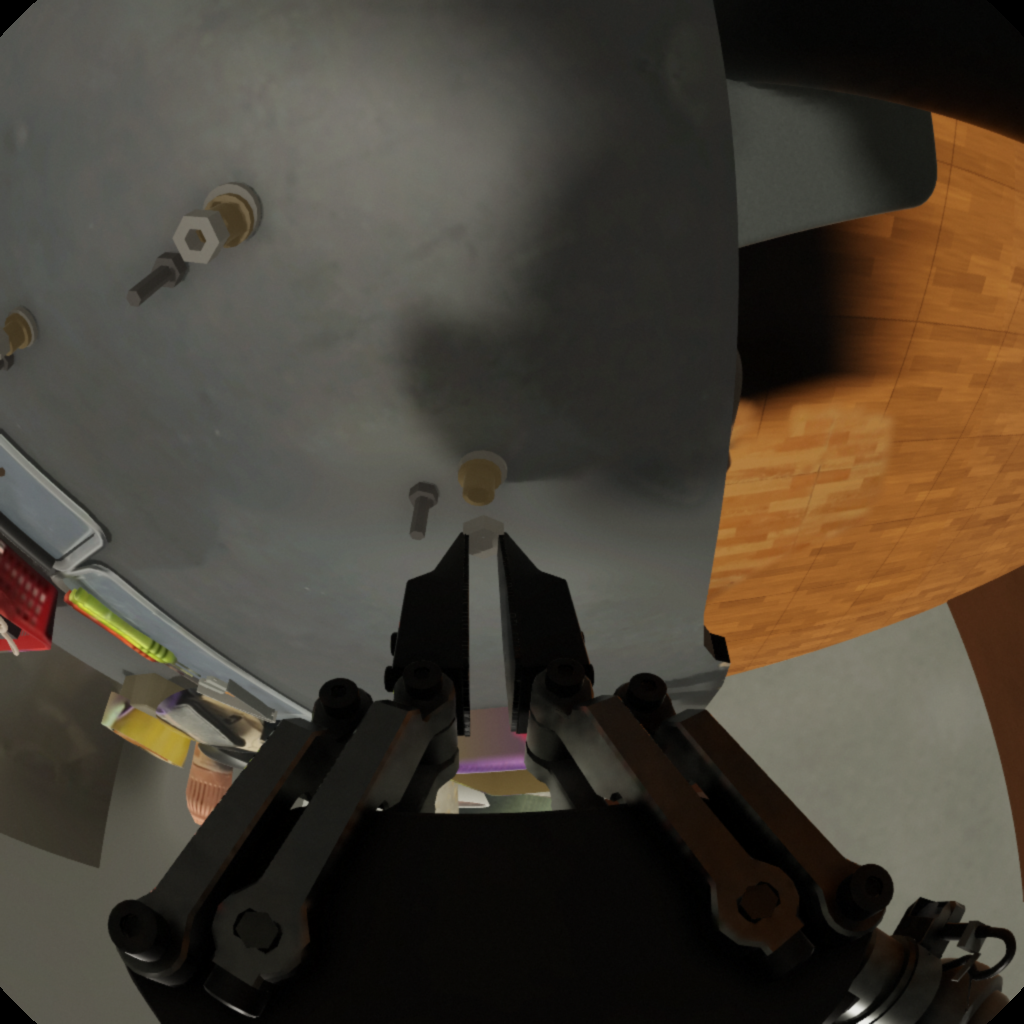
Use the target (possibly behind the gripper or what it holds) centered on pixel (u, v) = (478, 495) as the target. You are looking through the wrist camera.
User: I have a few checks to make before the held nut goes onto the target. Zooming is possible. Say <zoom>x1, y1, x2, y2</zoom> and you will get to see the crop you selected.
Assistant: <zoom>420, 460, 530, 570</zoom>
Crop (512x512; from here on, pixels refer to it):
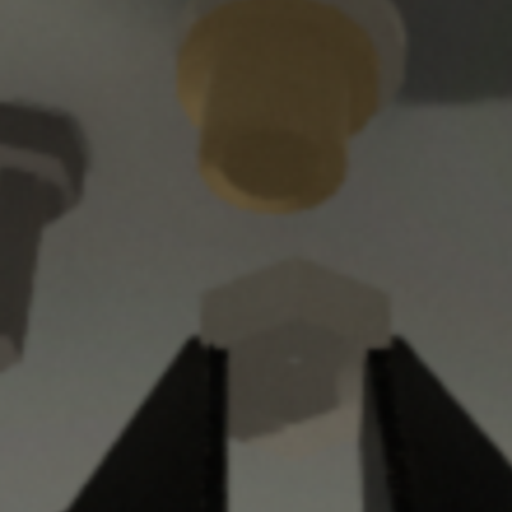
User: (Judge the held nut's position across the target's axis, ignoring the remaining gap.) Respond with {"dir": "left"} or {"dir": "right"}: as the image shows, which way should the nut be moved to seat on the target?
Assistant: {"dir": "left"}
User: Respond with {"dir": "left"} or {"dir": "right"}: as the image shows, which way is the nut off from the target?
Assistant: {"dir": "right"}
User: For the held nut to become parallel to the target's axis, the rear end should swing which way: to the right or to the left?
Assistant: Left
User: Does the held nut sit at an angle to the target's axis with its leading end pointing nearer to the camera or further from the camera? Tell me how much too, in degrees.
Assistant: 4.4° further
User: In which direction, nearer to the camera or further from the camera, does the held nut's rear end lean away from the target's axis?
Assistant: Nearer
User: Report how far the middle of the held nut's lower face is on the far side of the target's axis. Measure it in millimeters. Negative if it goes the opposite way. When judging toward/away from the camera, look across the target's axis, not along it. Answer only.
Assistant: -1.8
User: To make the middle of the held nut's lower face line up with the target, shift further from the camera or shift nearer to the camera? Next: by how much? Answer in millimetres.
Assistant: 1.8 mm further
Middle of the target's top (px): (272, 164)
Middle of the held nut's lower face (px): (293, 330)
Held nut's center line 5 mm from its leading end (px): (295, 392)
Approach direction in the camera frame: [0.00, -0.76, 0.65]
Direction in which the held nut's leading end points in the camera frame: [-0.06, -0.71, 0.70]
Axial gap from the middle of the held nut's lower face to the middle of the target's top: 15.2 mm
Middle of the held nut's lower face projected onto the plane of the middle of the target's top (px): (304, 147)
